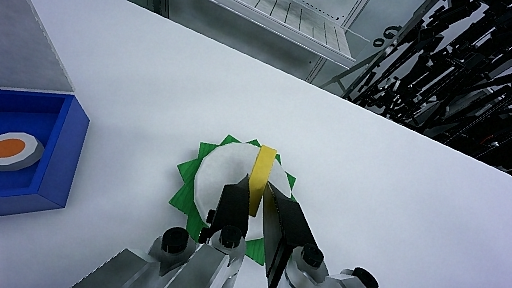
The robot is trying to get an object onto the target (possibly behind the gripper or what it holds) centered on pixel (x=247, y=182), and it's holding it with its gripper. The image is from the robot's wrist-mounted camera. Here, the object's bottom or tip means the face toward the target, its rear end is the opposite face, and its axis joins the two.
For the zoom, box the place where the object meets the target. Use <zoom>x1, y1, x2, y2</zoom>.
<zoom>130, 38, 380, 288</zoom>
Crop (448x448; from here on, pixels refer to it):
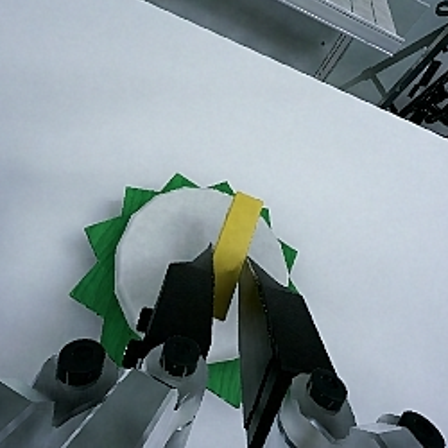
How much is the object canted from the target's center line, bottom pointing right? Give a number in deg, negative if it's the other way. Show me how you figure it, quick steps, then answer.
Bottom at (226, 256)
10 mm back along its center line: (231, 250)
If it were straight, that would be at (236, 245)
The difference has a component of 4.2 px left
At about 2.77 px/mm, that's 4.2 / 2.77 = 1.5 mm
Its rear end leans asin(1.5 / 10) = 9° that way, so its bottom points right
Answer: 9
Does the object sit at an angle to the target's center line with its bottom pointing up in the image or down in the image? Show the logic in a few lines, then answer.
Bottom at (226, 256)
10 mm back along its center line: (231, 250)
If it were straight, that would be at (236, 245)
The difference has a component of 5.3 px down in the image
At about 2.71 px/mm, that's 5.3 / 2.71 = 2.0 mm
Its rear end leans asin(2.0 / 10) = 12° that way, so its bottom points up in the image
Answer: up
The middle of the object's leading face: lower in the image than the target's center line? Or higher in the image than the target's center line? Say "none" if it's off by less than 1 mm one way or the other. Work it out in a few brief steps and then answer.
Bottom at (226, 256), target at (211, 258)
Gap along the axis ≈ 18.7 mm
Pushed straight on, it lands at (210, 273)
Its miss has a component of 15.1 px down in the image
Scale that way ≈ 2.28 px/mm
Offset = 15.1 / 2.28 = 6.6 mm
Answer: lower
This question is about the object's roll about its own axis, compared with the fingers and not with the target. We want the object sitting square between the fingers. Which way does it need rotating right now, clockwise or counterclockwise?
It needs rotating counterclockwise, by 8°.
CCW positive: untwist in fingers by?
+8°
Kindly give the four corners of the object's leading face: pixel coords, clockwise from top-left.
(231, 199), (257, 210), (219, 323), (189, 310)
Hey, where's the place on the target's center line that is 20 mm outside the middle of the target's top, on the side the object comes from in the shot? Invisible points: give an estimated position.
(227, 238)
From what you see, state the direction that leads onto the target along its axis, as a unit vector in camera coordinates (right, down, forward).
[-0.34, 0.54, 0.77]
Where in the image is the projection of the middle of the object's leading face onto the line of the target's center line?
(226, 239)
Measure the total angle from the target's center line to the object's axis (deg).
14
